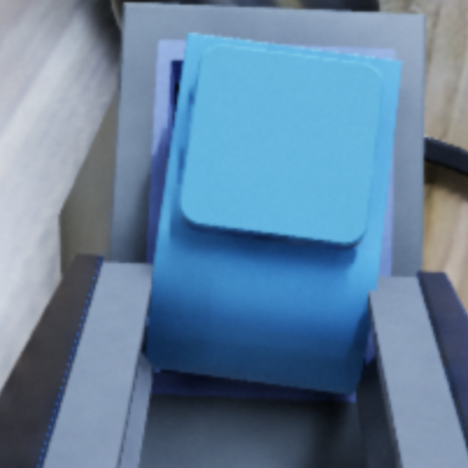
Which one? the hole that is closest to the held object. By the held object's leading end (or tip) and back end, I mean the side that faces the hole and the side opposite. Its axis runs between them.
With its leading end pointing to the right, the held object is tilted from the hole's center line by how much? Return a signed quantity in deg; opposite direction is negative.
-0.2
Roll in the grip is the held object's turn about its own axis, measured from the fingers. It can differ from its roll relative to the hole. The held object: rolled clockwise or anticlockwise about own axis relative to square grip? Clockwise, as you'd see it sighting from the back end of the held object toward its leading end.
Clockwise
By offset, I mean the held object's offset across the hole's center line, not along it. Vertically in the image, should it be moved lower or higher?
Higher
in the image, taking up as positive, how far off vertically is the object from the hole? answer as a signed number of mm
-2.0 mm
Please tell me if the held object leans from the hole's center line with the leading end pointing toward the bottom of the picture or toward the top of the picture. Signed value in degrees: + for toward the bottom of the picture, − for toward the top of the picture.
1.5
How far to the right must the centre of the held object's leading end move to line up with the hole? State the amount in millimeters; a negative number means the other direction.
0.2
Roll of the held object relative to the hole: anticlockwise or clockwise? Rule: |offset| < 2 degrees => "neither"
Clockwise
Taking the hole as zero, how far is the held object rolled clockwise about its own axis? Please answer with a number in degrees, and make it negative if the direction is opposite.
5.3
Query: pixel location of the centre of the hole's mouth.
x=270, y=216
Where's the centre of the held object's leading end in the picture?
x=269, y=228
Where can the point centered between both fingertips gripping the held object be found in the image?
x=256, y=329
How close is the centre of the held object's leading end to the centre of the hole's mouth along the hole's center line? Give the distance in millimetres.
Can't tell exactly when looking along the axis: roughly 0 to 11 mm. A side view would help.
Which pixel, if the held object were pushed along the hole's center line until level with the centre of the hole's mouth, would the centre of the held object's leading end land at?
x=269, y=229
